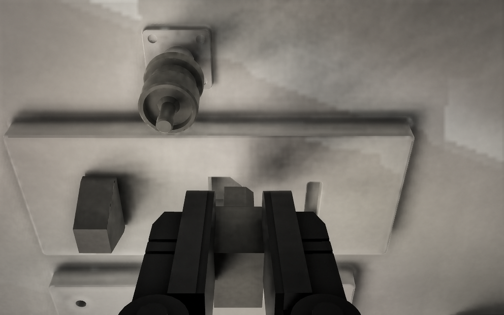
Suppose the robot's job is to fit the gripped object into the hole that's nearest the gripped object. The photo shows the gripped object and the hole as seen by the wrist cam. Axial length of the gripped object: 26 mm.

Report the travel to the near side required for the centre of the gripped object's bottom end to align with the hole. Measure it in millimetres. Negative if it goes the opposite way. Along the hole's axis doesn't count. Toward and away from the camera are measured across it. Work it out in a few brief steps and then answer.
Leading end at (238, 208), hole at (225, 200)
Gap along the axis ≈ 11.3 mm
Pushed straight in, it lands at (238, 182)
Its miss has a component of 17.7 px to the near side
Scale that way ≈ 2.46 px/mm
Offset = 17.7 / 2.46 = 7.2 mm
Answer: -7.2
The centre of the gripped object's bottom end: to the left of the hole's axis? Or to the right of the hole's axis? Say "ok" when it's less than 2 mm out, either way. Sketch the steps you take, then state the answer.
Leading end at (238, 208), hole at (225, 200)
Gap along the axis ≈ 11.3 mm
Pushed straight in, it lands at (238, 182)
Its miss has a component of 12.5 px right
Scale that way ≈ 3.27 px/mm
Offset = 12.5 / 3.27 = 3.8 mm
Answer: right
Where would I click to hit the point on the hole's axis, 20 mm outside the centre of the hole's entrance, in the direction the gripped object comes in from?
(223, 248)
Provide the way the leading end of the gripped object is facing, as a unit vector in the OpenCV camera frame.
[-0.02, -0.62, 0.79]
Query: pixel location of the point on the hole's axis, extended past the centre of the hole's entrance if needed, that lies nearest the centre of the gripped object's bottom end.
(224, 226)
